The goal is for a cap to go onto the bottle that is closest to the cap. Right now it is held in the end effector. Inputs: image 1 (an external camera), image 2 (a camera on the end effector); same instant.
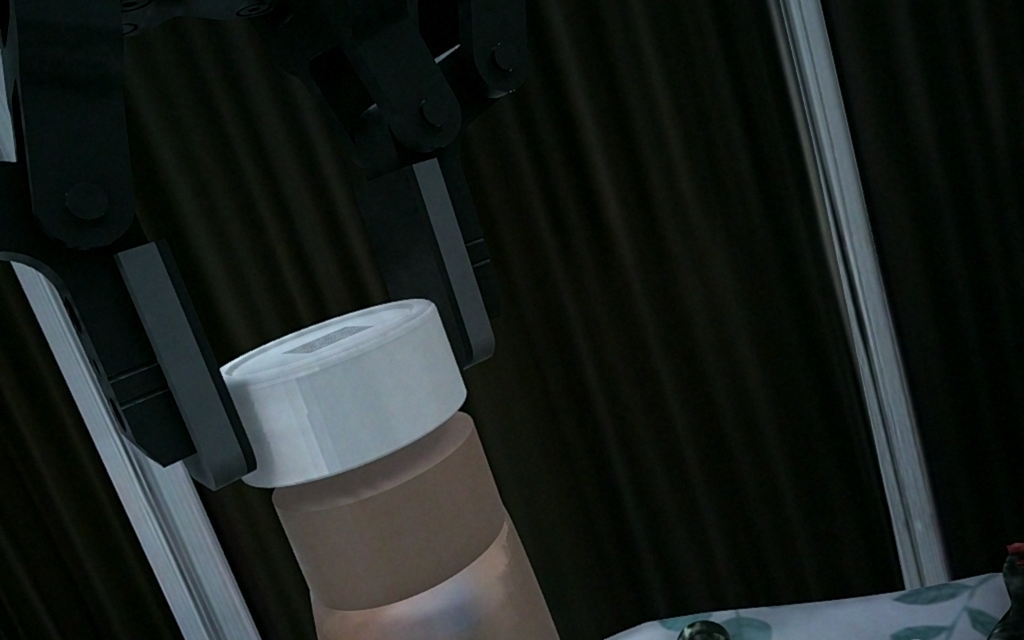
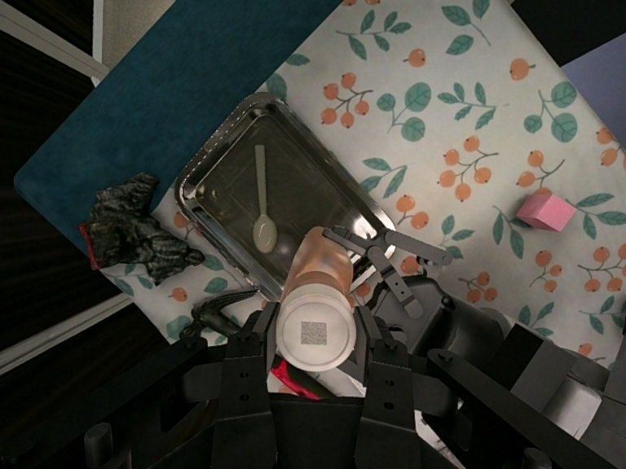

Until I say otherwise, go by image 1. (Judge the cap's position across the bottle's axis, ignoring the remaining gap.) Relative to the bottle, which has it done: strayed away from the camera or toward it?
away

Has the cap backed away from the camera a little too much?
Yes

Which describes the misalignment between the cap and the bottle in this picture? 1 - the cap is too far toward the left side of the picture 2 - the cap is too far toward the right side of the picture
1

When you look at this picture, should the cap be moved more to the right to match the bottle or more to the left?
right

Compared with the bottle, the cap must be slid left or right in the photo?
Right
